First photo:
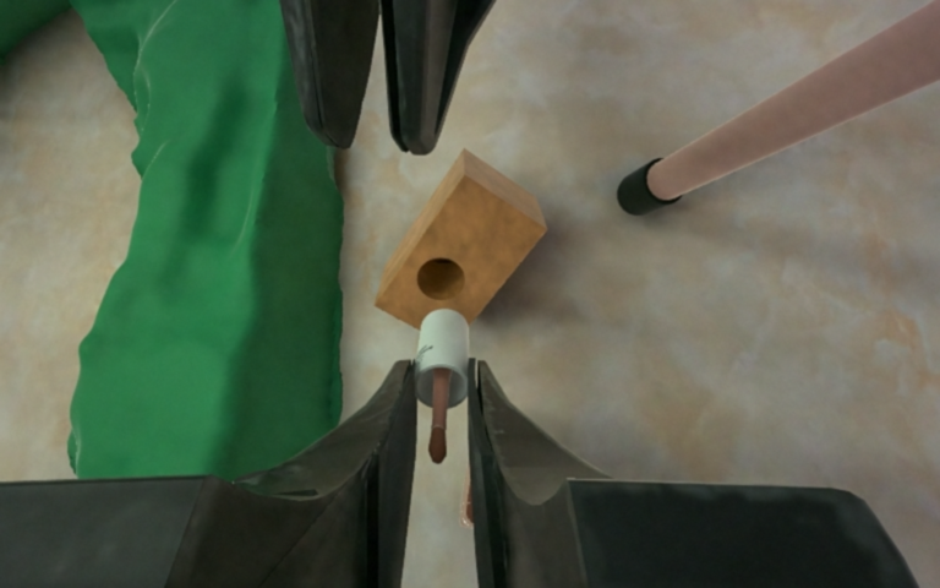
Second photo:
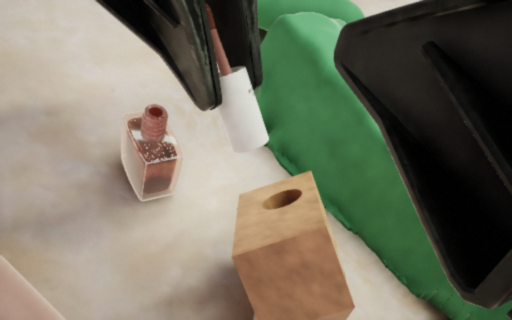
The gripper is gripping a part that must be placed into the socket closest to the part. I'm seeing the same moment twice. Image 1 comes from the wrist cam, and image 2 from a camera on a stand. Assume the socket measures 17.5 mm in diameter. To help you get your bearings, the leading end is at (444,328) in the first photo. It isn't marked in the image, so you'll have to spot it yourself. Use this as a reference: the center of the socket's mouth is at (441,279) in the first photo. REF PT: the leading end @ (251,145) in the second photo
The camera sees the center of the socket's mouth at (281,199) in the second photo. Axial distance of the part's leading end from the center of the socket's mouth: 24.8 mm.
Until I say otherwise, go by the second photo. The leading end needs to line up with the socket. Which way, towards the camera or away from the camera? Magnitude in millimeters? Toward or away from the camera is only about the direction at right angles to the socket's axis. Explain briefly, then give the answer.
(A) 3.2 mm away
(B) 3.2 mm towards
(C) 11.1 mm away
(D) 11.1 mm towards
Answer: The second photo: leading end at (251,145), socket at (281,199)
The first photo: leading end at (444,328), socket at (441,279)
Let g be the gap along the axis, d the offset away from the second photo's camera, and s the offset to the right in the second photo
s ≈ -4.0 mm
In the second photo it looks 24.3 mm out along the axis: 0.94 g + 0.35 d = 24.3
In the first photo it looks 15.8 mm out along the axis: 0.48 g + 0.81 d - 0.35 s = 15.8
Solving: g = 24.7 mm, d = 3.2 mm
Answer: B
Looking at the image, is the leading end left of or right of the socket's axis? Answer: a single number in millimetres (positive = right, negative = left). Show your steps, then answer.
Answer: Leading end at (251,145), socket at (281,199)
Gap along the axis ≈ 24.8 mm
Pushed straight in, it lands at (271,200)
Its miss has a component of 9.7 px left
Scale that way ≈ 2.42 px/mm
Offset = 9.7 / 2.42 = 4.0 mm
Answer: -4.0
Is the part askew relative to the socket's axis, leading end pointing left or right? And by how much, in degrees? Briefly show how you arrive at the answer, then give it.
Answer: Leading end at (251,145)
30 mm back along its center line: (227,75)
If it were straight, that would be at (224,75)
The difference has a component of 2.2 px right
At about 2.58 px/mm, that's 2.2 / 2.58 = 0.9 mm
Its back end leans asin(0.9 / 30) = 2° that way, so its leading end points left
Answer: 2 degrees left
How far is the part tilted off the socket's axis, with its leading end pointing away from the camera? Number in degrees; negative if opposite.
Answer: 3
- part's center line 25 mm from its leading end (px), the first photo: (442,374)
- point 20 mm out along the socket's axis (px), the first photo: (438,308)
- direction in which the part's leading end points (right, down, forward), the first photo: [-0.01, -0.45, 0.89]
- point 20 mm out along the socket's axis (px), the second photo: (265,155)
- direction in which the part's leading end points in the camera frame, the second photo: [0.31, 0.90, 0.31]
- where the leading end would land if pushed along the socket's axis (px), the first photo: (446,291)
